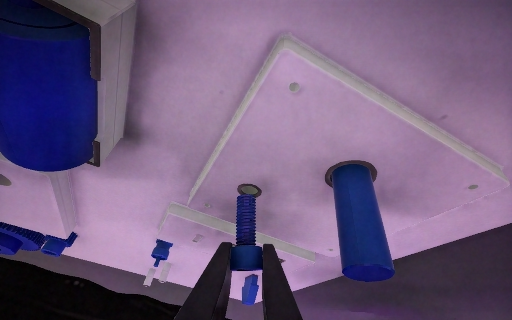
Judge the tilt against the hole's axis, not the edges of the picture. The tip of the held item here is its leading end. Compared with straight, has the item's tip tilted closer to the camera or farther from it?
Closer to the camera.
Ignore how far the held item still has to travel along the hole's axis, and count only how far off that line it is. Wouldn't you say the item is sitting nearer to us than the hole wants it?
Yes
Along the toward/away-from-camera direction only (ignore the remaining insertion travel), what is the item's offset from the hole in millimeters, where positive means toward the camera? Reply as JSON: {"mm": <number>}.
{"mm": 15.3}
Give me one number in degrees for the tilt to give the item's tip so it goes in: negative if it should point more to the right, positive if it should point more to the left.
-10°
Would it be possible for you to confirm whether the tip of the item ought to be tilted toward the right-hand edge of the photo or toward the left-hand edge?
It ought to be tilted toward the right-hand edge.
